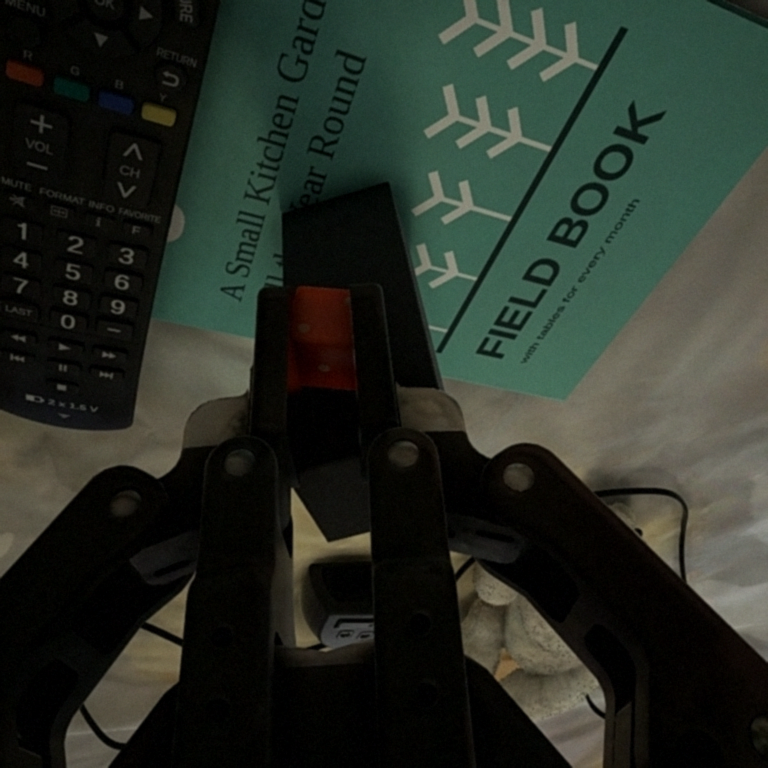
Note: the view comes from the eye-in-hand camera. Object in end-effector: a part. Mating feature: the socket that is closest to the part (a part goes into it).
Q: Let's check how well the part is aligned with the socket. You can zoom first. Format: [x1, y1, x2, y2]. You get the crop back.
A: [230, 250, 450, 470]
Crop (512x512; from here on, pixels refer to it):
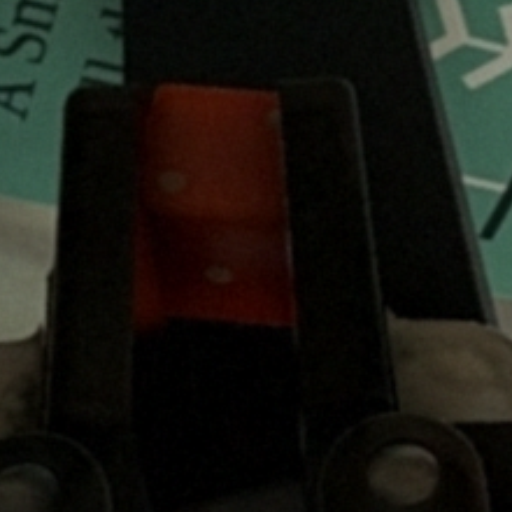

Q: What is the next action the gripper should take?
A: Swing the part's tail end 11° left and 12° farther from the camera, pivoting on its leading end. Twist it 15° counterclockwise, as seen from its tail end. Then slide it straight in.

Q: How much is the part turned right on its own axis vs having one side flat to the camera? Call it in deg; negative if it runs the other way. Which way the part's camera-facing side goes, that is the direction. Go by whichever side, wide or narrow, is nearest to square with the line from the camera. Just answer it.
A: -15

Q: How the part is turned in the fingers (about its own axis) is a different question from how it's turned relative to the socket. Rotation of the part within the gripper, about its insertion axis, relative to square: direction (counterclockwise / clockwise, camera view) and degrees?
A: clockwise, 11°
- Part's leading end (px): [239, 259]
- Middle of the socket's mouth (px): [275, 328]
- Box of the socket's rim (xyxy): [185, 242, 374, 421]
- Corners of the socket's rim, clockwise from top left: [185, 290], [352, 242], [374, 371], [191, 421]
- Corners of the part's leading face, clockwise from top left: [174, 190], [331, 203], [309, 333], [143, 318]
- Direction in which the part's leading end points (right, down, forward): [0.01, 0.58, 0.81]
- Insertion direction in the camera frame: [0.27, 0.66, 0.70]
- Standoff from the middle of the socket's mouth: 10.4 mm
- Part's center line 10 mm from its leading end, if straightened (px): [205, 186]
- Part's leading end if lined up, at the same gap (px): [243, 259]
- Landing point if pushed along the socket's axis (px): [272, 329]
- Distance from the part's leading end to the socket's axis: 0.3 mm
